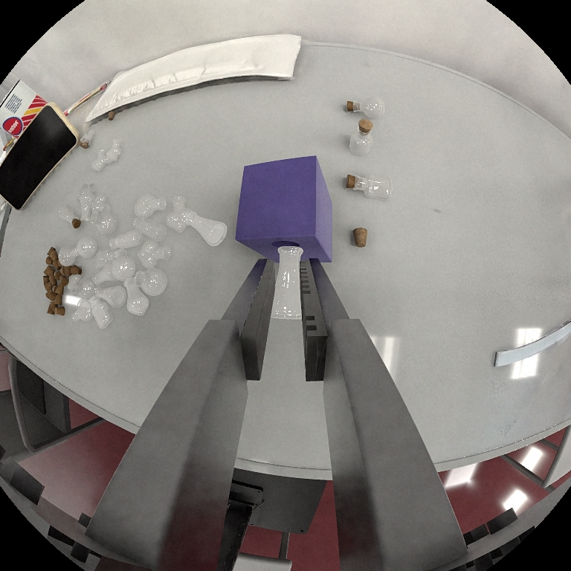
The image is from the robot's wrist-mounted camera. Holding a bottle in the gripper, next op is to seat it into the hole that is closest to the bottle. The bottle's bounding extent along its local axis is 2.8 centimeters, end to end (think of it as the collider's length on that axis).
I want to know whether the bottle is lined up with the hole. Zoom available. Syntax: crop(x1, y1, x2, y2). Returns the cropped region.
crop(230, 220, 350, 340)
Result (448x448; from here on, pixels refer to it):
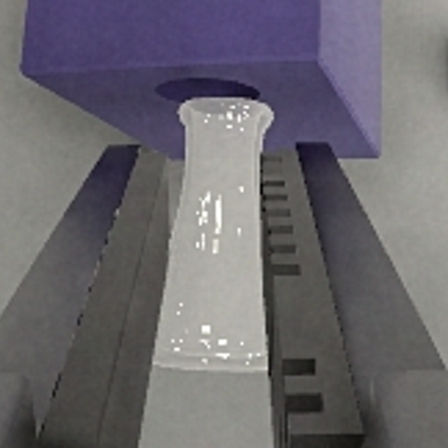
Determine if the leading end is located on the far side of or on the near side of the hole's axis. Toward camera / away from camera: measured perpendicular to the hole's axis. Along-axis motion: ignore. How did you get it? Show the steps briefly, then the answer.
Leading end at [226, 106], hole at [206, 92]
Gap along the axis ≈ 2.5 mm
Pushed straight in, it lands at [227, 84]
Its miss has a component of 9.7 px to the near side
Scale that way ≈ 2.4 px/mm
Offset = 9.7 / 2.4 = 4.0 mm
Final answer: near side
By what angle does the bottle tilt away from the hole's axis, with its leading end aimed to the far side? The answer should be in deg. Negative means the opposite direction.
0
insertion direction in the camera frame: [0.05, -0.99, 0.10]
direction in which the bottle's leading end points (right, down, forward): [0.05, -0.99, 0.10]
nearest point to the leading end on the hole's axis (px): [205, 114]
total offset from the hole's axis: 4.6 mm
